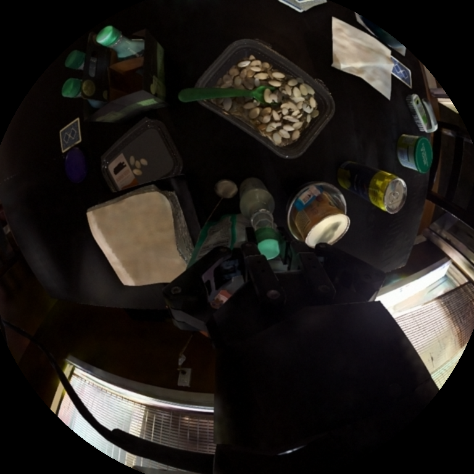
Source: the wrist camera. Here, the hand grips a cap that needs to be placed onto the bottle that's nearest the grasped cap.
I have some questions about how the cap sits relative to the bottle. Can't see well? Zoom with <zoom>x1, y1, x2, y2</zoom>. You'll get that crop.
<zoom>230, 170, 330, 270</zoom>
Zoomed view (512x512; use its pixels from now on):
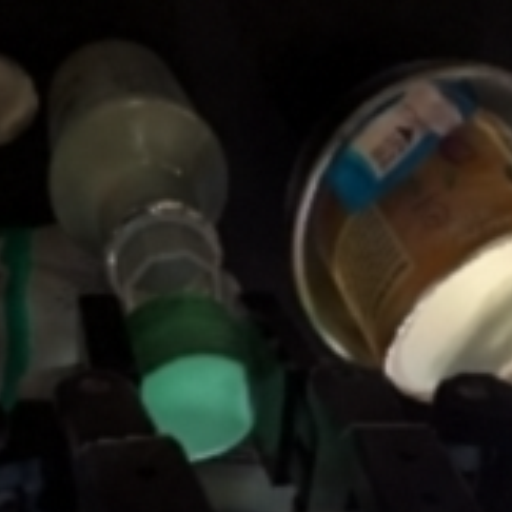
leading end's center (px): (176, 347)
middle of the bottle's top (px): (174, 296)
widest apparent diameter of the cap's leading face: 131 px
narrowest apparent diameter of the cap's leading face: 106 px
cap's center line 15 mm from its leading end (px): (189, 395)
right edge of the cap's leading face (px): (239, 329)
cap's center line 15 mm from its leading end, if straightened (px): (188, 390)
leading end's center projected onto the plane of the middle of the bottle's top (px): (166, 311)
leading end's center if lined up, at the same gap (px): (184, 332)
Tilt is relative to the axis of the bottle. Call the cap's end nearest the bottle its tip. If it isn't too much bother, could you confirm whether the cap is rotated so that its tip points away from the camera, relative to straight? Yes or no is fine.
No
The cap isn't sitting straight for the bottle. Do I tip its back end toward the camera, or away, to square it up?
Toward
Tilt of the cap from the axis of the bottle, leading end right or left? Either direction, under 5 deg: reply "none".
none
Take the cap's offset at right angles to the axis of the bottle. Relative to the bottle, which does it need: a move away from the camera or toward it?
toward
